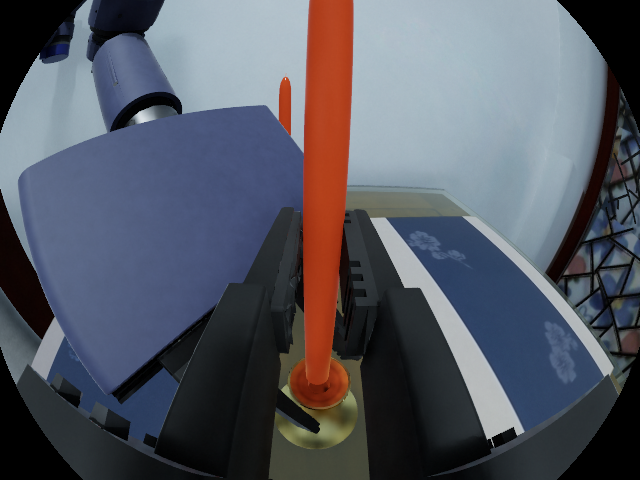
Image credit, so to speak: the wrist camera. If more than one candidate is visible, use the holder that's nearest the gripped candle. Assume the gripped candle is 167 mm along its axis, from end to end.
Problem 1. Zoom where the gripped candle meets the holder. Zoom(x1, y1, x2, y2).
zoom(270, 350, 390, 470)
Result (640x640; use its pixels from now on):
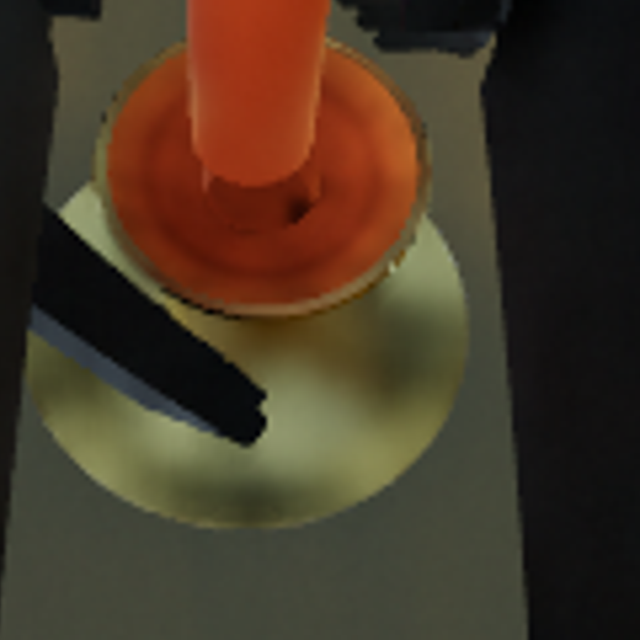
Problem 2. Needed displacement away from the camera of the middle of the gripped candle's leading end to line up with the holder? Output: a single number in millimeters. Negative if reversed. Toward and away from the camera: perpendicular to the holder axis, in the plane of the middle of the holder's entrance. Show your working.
Leading end at [252, 138], holder at [263, 163]
Gap along the axis ≈ 8.4 mm
Pushed straight in, it lands at [249, 169]
Its miss has a component of 7.0 px towards the camera
Scale that way ≈ 8.54 px/mm
Offset = 7.0 / 8.54 = 0.8 mm
Final answer: +0.8
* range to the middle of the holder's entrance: 13.5 cm
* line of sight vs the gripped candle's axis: 27°
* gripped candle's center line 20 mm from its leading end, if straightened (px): [260, 48]
